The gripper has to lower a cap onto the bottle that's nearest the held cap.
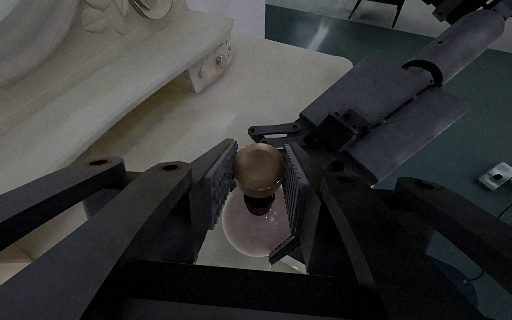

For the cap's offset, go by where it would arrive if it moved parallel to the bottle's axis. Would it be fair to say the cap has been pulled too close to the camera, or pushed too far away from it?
pushed
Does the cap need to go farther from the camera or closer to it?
Closer to the camera, by 3.0 mm.
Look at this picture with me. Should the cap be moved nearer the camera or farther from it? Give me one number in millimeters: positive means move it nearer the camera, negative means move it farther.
+3.0 mm
